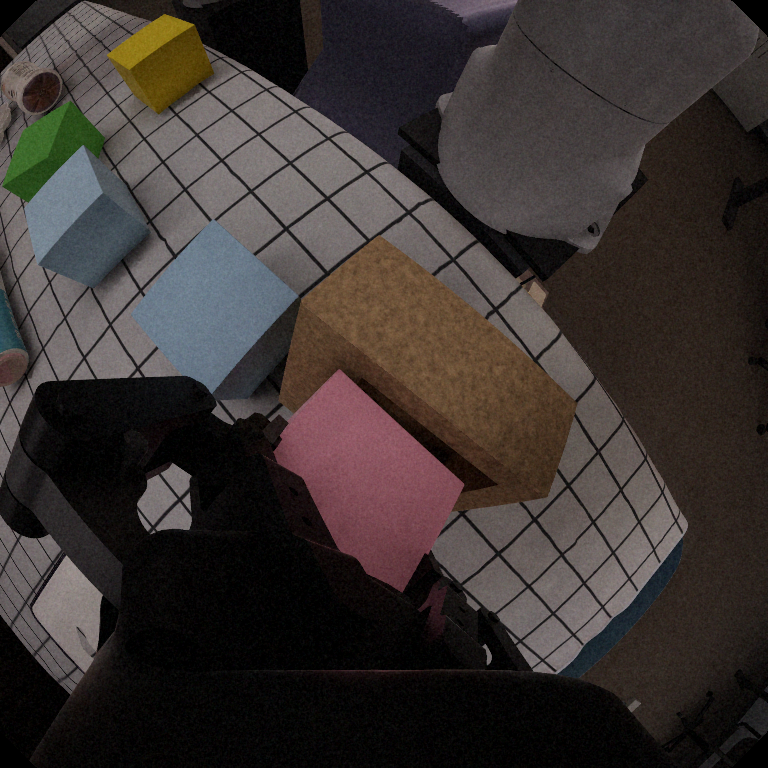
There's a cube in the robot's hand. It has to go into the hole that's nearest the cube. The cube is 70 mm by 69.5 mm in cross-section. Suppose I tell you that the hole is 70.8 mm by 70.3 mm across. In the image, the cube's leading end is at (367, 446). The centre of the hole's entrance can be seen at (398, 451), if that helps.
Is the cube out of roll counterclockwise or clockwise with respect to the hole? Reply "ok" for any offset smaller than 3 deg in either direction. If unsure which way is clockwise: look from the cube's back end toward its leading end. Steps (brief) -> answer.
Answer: Across its leading end, its midline runs from (311, 396) to (419, 491)
Matched to the hole, that would run from (308, 399) to (424, 490)
So it's rolled about 8° clockwise
Final answer: Clockwise
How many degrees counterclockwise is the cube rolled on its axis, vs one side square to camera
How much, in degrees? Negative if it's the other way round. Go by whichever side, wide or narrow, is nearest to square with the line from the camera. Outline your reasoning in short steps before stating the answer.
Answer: Across its leading end, its midline runs from (311, 396) to (419, 491)
Square to the camera, that would run from (307, 403) to (427, 488)
So it's rolled about 15° clockwise
Final answer: -15
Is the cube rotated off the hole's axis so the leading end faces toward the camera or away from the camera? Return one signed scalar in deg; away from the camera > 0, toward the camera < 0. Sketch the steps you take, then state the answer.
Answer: If it were straight, the cube would be seen about 70° from end-on
It's seen about 65° from end-on
Its back end leans 70 - 65 = 5° toward the camera, so its leading end points away from the camera
Final answer: 5
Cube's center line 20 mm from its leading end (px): (343, 479)
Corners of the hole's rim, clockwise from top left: (359, 375), (498, 484), (423, 500), (324, 425)
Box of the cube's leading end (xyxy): [291, 367, 465, 496]
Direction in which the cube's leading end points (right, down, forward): [0.50, -0.65, 0.57]
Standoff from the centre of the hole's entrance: 5.8 mm
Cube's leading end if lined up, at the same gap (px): (391, 461)
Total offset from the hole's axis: 13.5 mm
